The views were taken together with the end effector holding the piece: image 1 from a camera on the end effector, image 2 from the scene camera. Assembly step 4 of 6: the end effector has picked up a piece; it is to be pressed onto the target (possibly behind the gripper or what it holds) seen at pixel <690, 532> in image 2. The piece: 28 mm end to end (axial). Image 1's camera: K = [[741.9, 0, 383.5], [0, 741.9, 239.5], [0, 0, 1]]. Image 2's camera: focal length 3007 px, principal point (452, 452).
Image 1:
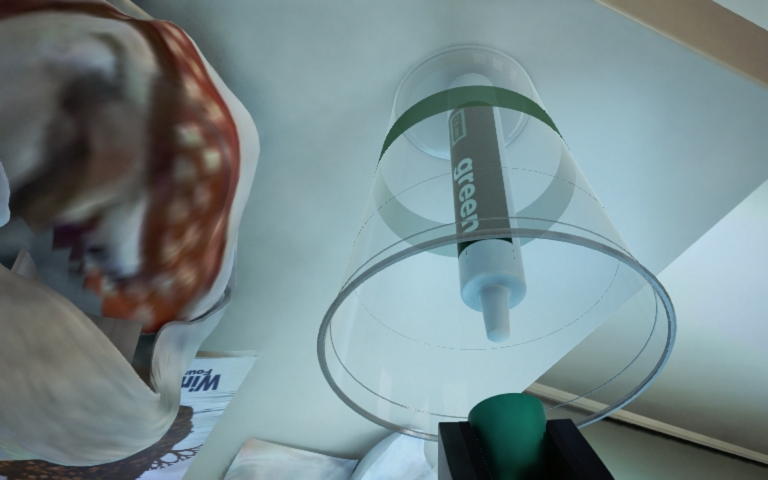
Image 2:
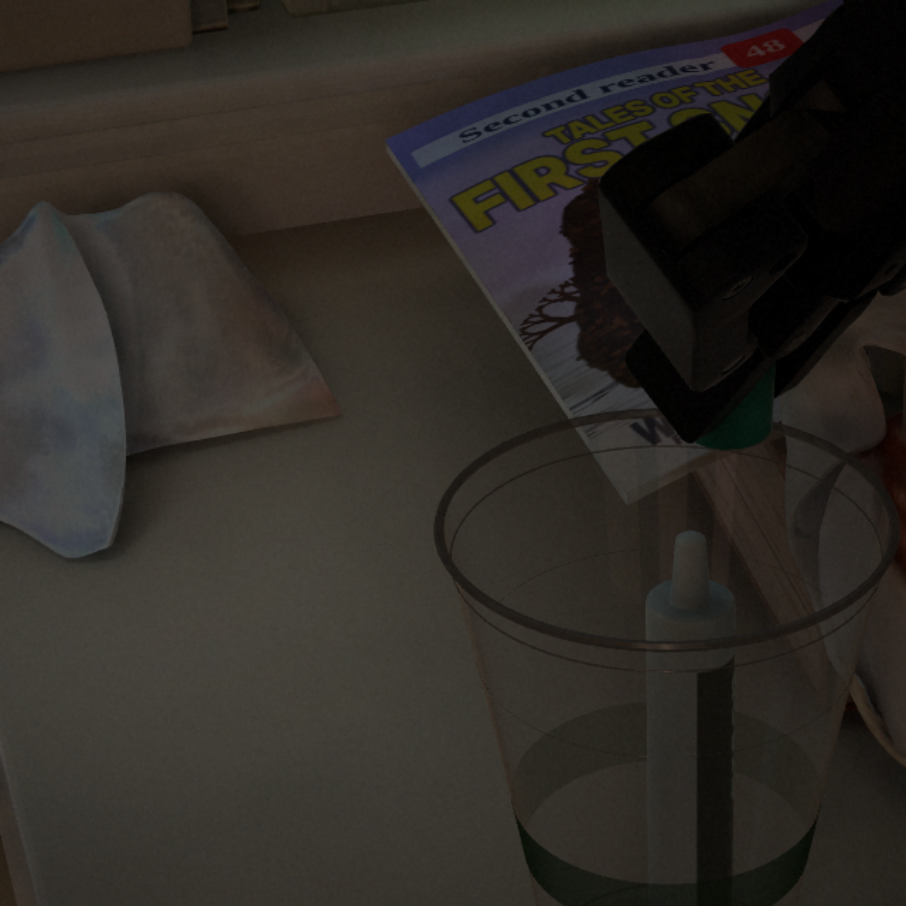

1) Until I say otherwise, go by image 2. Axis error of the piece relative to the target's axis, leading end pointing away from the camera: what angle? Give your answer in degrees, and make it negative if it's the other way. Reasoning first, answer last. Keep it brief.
Leading end at (727, 429)
10 mm back along its center line: (727, 383)
If it were straight, that would be at (728, 384)
The difference has a component of 0.6 px away from the camera
At about 2.46 px/mm, that's 0.6 / 2.46 = 0.2 mm
Its rear end leans asin(0.2 / 10) = 1° that way, so its leading end points towards the camera
Answer: -1
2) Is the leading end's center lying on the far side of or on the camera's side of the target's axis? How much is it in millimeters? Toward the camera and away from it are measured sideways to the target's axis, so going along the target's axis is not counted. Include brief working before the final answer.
Image 2: leading end at (727, 429), target at (690, 532)
Image 1: leading end at (505, 411), target at (499, 340)
Let g be the gap along the axis, d the offset away from image 2's camera, and s the offset to the right in image 2
s ≈ 7.2 mm
In image 2 it looks 20.0 mm out along the axis: 0.86 g + 0.52 d = 20.0
In image 1 it looks -0.7 mm across the axis (right is positive): -0.84 d - 0.54 s = -0.7
Solving: g = 25.6 mm, d = -3.8 mm
Answer: 3.8 mm to the camera's side
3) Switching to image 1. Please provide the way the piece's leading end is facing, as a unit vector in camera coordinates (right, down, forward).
[0.01, -0.74, 0.68]
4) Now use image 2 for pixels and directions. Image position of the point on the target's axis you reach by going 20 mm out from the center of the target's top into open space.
(690, 445)
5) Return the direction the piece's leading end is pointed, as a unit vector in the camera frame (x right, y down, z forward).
[0.06, 0.88, 0.47]
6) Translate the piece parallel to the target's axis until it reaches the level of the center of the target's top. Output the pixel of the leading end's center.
(726, 543)
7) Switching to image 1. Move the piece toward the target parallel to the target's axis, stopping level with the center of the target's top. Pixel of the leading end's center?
(494, 321)
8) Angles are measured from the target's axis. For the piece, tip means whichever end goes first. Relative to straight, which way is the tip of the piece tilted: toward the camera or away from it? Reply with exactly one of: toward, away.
toward
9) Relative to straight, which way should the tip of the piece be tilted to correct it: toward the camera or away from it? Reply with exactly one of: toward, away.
away
